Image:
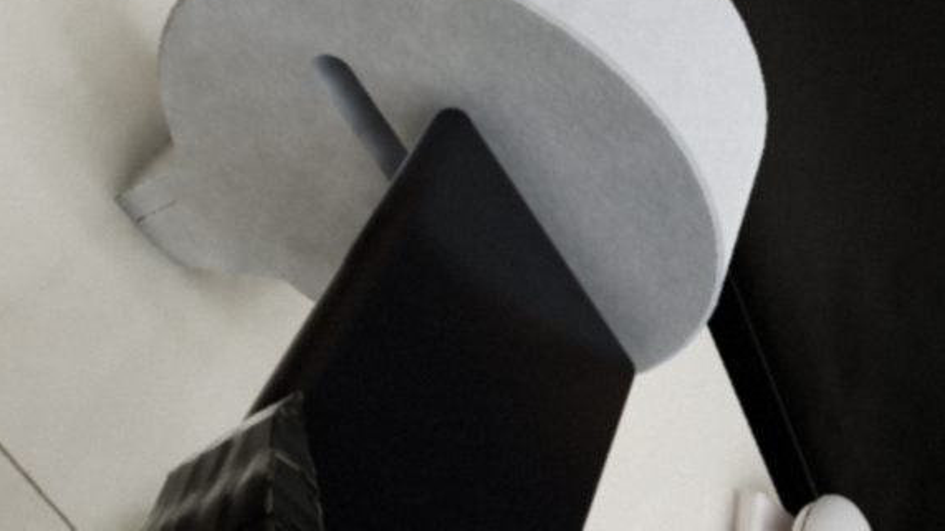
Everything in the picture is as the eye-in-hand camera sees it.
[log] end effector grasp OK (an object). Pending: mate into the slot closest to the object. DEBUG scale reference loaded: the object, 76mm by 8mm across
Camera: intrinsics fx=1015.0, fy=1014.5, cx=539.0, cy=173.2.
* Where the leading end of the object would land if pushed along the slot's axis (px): [551, 238]
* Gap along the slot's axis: 2 mm
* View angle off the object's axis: 53°
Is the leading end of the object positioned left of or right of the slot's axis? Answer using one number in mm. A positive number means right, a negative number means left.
25
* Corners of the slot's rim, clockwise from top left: [301, 59], [338, 50], [528, 327], [493, 327]
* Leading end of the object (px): [547, 246]
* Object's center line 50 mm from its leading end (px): [447, 469]
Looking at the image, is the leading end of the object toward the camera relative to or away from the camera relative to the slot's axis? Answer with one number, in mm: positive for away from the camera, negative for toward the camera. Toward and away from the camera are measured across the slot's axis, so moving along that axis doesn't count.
-10
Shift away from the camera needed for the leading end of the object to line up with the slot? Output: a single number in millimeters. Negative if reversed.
10
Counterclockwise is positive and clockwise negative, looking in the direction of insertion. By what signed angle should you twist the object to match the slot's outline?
-2°
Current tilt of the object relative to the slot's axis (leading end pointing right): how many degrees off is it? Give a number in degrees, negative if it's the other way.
0
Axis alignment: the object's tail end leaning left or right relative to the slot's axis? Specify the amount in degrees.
0°
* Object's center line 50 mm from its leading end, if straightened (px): [444, 469]
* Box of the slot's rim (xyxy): [301, 50, 528, 327]
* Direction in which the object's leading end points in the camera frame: [0.33, -0.68, 0.65]
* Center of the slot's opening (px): [424, 205]
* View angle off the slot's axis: 54°
